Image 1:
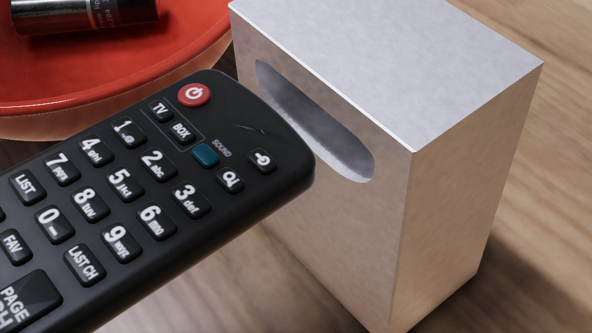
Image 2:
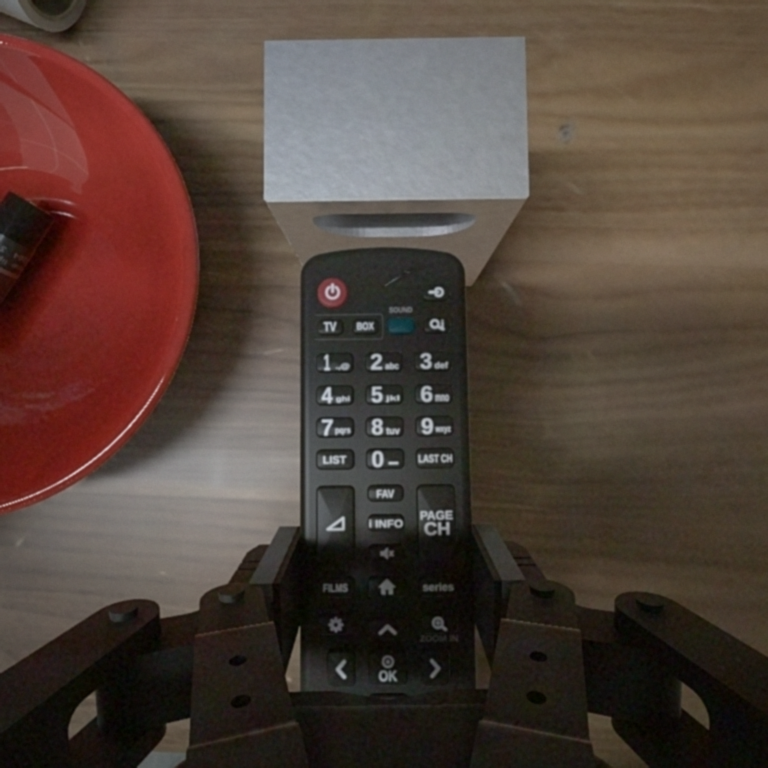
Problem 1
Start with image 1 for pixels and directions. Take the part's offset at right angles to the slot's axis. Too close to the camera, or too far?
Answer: Too close.

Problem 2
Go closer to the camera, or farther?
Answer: Farther.

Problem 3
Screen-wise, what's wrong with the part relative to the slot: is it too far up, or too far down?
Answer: It's too far up on the screen.

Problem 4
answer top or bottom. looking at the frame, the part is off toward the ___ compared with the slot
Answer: top
